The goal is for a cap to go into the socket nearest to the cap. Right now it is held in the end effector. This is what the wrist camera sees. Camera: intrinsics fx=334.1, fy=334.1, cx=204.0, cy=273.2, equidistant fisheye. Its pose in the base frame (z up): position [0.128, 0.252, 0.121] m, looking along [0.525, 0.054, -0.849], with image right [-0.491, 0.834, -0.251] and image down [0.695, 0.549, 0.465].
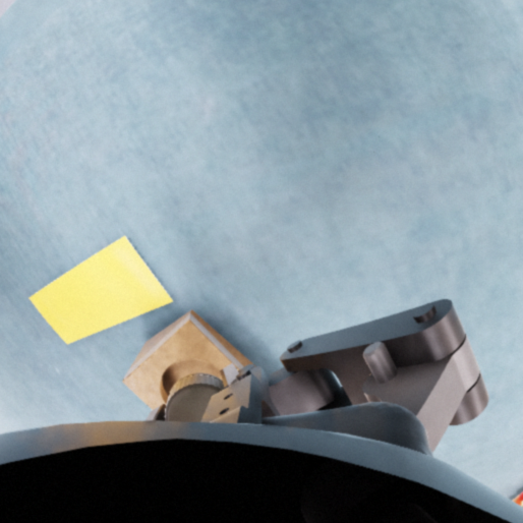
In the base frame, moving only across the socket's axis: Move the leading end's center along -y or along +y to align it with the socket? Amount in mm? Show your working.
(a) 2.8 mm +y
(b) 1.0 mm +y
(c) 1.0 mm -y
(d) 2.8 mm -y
Move right ≈ -3.9 mm, along [-0.48, 0.84, -0.27]
Move farther from the camera ≈ 4.2 mm, along [0.73, 0.55, 0.41]
y: -3.9 × 0.84 + 4.2 × 0.55 = -1.0 mm
Answer: c

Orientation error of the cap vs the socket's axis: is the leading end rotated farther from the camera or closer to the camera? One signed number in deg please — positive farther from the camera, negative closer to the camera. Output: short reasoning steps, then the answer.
If it were straight, the cap would be seen about 26° from end-on
It's seen about 17° from end-on
Its back end leans 26 - 17 = 9° closer to the camera, so its leading end points farther from the camera
Answer: 9

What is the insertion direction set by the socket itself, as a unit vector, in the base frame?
[0.49, 0.00, -0.87]

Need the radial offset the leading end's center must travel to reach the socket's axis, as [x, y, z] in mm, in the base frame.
[4.9, -1.0, 2.8]

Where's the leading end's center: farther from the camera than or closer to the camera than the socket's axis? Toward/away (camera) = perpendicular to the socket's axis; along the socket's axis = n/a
Closer

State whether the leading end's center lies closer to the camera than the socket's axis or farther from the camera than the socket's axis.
Closer

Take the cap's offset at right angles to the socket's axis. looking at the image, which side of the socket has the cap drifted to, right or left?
right

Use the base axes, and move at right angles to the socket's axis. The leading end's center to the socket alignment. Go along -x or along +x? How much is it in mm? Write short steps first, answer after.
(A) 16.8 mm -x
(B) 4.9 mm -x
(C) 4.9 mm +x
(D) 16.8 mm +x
Move right ≈ -3.9 mm, along [-0.48, 0.84, -0.27]
Move farther from the camera ≈ 4.2 mm, along [0.73, 0.55, 0.41]
x: -3.9 × -0.48 + 4.2 × 0.73 = 4.9 mm
Answer: C

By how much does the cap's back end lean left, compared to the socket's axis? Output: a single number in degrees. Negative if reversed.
0

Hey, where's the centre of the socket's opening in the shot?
[193, 389]

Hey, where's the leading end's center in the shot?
[201, 404]

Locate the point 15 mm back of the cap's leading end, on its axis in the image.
[201, 415]

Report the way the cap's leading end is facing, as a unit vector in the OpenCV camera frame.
[-0.02, 0.09, 1.00]

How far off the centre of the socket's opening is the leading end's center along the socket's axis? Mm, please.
27.3 mm

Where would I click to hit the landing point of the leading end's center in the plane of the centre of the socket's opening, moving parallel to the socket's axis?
[200, 382]

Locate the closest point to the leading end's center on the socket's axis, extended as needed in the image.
[192, 412]
